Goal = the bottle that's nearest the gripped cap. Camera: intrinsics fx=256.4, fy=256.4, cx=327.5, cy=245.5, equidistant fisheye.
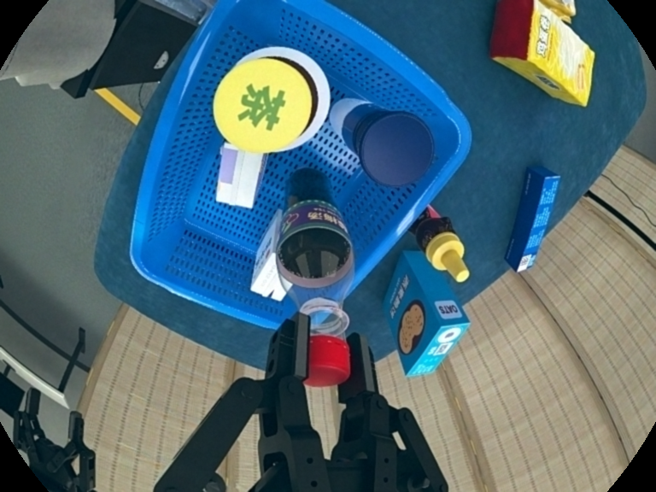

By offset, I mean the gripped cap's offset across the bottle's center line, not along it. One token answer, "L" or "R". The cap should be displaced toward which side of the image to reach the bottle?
R
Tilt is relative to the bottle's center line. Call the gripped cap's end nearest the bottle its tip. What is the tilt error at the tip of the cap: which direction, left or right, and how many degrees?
Right, 5.3°
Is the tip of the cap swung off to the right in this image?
Yes.
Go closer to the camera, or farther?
Farther.
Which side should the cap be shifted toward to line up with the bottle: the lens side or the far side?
the far side
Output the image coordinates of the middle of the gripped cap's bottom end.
(321, 350)
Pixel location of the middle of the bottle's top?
(324, 347)
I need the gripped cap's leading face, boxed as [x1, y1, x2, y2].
[293, 334, 348, 362]
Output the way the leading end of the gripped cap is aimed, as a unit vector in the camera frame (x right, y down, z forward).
[-0.01, -0.59, 0.81]
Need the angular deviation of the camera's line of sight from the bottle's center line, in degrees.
58.3°
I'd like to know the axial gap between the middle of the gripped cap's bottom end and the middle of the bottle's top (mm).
3.5 mm
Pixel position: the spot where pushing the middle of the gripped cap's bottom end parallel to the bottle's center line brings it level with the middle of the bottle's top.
(320, 344)
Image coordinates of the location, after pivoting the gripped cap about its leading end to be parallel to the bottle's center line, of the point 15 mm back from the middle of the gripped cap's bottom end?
(323, 373)
